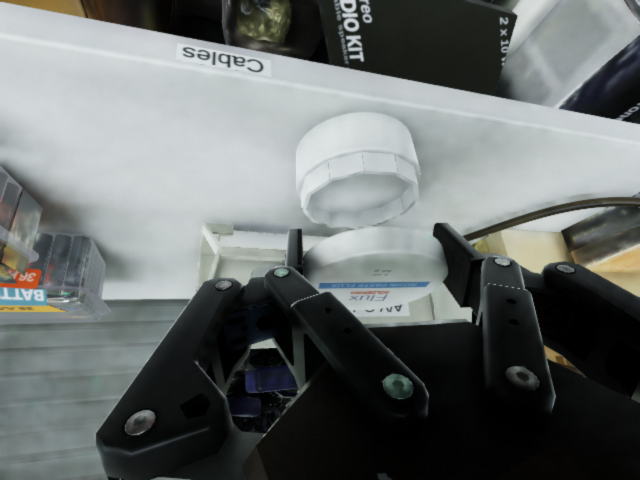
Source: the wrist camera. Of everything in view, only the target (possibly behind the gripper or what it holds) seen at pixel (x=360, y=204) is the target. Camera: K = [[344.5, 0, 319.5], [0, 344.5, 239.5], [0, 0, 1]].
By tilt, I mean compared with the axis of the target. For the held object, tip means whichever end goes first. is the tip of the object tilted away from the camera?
yes
